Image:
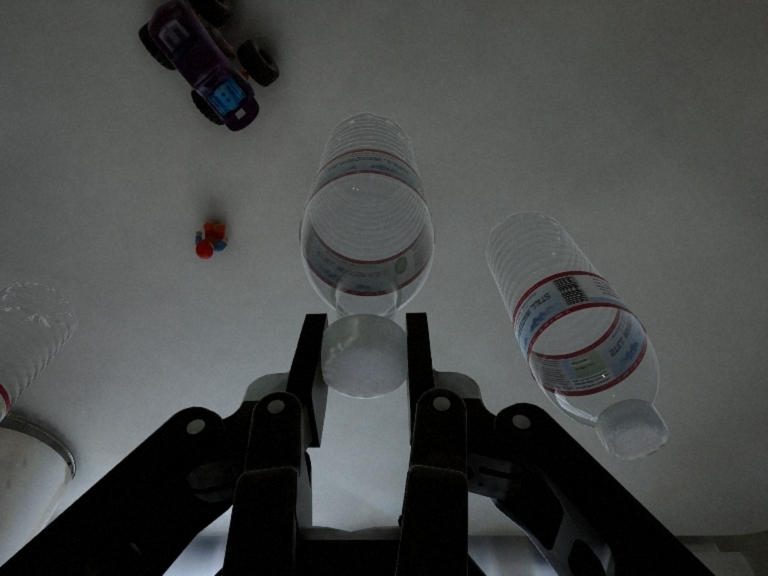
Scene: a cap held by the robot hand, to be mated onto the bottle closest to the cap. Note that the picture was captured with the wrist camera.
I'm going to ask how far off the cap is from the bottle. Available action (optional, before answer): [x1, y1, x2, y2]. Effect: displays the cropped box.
[290, 240, 440, 390]
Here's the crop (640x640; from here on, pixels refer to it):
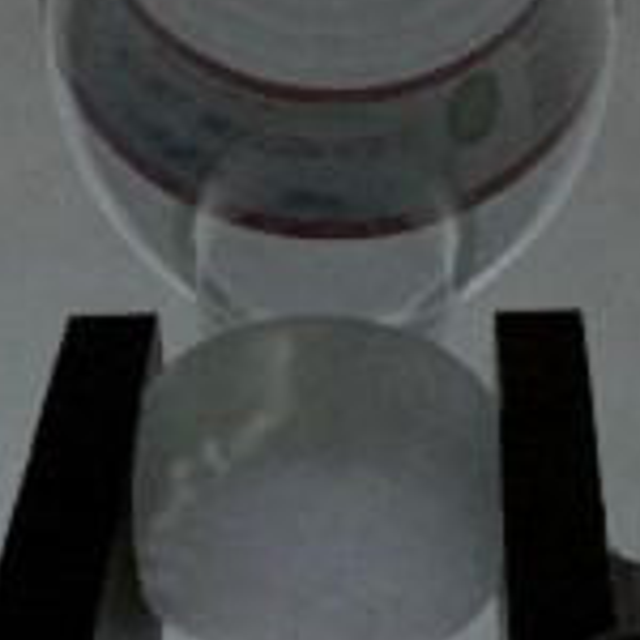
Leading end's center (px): (320, 448)
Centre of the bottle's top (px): (323, 303)
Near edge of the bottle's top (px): (328, 191)
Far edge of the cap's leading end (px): (315, 570)
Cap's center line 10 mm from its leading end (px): (316, 550)
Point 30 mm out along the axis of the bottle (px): (314, 538)
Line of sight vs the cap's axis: 47°
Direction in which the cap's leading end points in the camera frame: [0.00, -0.64, 0.77]
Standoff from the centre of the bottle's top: 22.8 mm
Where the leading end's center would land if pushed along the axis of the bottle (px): (327, 278)
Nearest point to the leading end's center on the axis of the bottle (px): (316, 474)

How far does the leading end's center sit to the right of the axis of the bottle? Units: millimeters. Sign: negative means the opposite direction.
0.2

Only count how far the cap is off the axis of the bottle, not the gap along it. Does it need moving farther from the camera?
Yes.

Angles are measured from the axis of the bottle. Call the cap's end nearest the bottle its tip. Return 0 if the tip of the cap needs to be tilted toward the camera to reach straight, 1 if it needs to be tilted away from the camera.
1

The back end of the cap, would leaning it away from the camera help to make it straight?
No
